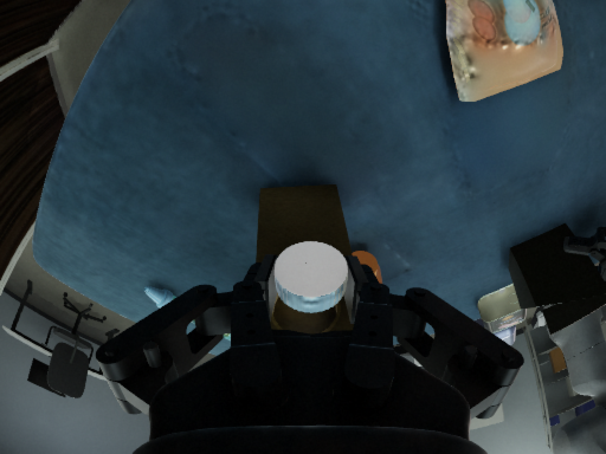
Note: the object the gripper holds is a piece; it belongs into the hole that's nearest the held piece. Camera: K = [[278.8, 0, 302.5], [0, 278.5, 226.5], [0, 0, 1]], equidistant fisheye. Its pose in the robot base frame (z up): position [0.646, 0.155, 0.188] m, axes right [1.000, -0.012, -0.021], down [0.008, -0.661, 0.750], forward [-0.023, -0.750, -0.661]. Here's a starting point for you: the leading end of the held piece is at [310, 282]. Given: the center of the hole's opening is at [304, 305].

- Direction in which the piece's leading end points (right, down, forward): [0.01, 0.74, 0.67]
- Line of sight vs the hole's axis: 25°
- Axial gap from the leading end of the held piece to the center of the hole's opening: 21.2 mm
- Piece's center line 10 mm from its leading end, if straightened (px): [311, 273]

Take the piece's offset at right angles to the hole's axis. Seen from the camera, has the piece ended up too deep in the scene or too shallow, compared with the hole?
Too deep

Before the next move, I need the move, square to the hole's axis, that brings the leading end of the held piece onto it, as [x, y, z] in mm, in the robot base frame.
[-3.5, 0.0, 4.3]

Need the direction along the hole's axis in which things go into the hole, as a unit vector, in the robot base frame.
[0.00, -1.00, 0.00]

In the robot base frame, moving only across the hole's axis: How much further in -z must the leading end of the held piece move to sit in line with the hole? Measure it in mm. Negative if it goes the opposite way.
-4.3

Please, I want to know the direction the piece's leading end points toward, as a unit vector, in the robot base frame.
[0.00, -0.99, 0.12]

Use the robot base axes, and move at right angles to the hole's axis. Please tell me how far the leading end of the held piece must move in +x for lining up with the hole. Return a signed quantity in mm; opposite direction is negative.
-3.5

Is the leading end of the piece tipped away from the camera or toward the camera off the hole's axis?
Toward

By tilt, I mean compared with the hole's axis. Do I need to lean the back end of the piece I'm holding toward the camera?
Yes.
